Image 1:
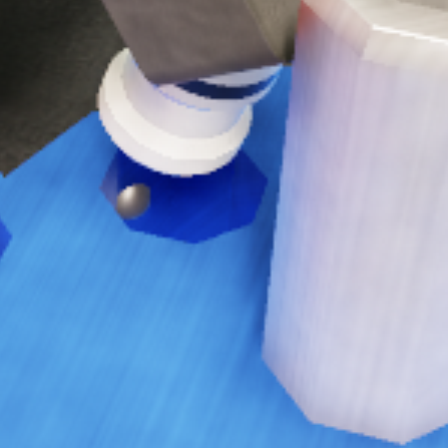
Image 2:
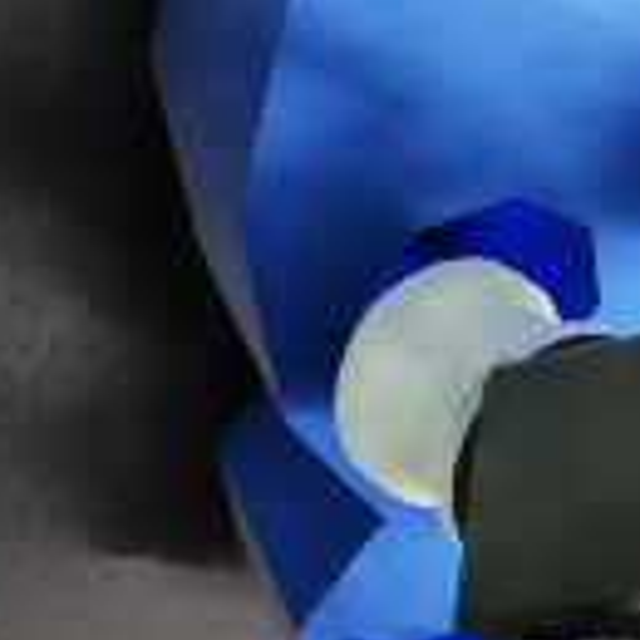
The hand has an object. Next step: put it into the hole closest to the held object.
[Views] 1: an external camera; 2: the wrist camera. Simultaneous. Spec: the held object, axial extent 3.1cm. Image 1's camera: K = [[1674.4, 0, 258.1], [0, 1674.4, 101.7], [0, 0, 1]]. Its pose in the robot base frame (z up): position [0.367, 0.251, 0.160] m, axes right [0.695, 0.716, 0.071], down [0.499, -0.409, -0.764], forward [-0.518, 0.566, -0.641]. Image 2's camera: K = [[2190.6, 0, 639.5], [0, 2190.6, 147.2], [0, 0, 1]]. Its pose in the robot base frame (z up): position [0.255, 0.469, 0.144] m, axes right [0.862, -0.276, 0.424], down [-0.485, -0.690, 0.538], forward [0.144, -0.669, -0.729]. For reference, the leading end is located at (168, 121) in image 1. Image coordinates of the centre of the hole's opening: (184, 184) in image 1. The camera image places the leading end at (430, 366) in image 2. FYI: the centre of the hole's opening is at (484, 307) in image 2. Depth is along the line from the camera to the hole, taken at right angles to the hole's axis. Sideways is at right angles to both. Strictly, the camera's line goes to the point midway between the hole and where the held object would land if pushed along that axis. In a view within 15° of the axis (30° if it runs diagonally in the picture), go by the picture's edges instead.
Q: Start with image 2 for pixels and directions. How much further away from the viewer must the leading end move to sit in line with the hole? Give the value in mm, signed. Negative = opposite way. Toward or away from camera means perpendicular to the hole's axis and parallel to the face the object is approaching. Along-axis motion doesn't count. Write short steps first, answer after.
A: Image 2: leading end at (430, 366), hole at (484, 307)
Image 1: leading end at (168, 121), hole at (184, 184)
Let g be the gap along the axis, d the offset away from image 2's camera, and s the offset to the right in image 2
s ≈ -5.6 mm
In image 2 it looks 1.5 mm out along the axis: 0.7 g + 0.72 d + 0.02 s = 1.5
In image 1 it looks 7.4 mm out along the axis: 0.73 g - 0.5 d - 0.46 s = 7.4
Solving: g = 4.9 mm, d = -2.5 mm
So: 2.5
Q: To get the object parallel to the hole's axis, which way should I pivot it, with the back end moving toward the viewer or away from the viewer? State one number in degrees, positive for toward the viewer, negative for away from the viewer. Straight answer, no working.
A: -4
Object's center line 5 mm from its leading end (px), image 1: (180, 95)
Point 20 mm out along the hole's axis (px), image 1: (192, 52)
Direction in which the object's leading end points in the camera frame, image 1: [-0.32, 0.62, 0.72]
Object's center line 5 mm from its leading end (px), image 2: (470, 393)
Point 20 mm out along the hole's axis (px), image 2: (592, 479)
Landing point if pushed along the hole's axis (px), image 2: (407, 326)
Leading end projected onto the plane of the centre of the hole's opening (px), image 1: (166, 151)
